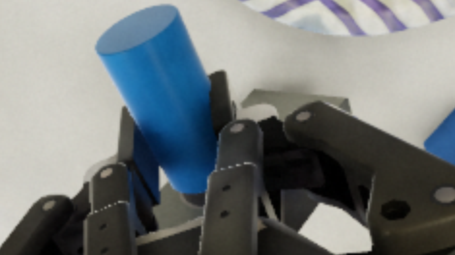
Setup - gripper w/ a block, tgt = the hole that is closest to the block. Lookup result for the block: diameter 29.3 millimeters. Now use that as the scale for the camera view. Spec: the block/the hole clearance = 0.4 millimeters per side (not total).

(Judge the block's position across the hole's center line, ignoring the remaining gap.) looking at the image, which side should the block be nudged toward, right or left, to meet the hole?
right
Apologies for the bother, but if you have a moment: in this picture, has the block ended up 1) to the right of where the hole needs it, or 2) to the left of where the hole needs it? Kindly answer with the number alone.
2
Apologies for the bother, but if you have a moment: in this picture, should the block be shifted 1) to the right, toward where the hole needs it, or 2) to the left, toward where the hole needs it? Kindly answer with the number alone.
1
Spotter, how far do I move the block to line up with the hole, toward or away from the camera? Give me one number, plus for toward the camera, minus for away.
-4.5 mm
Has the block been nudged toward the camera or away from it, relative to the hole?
Toward it
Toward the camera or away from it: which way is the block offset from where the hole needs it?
Toward
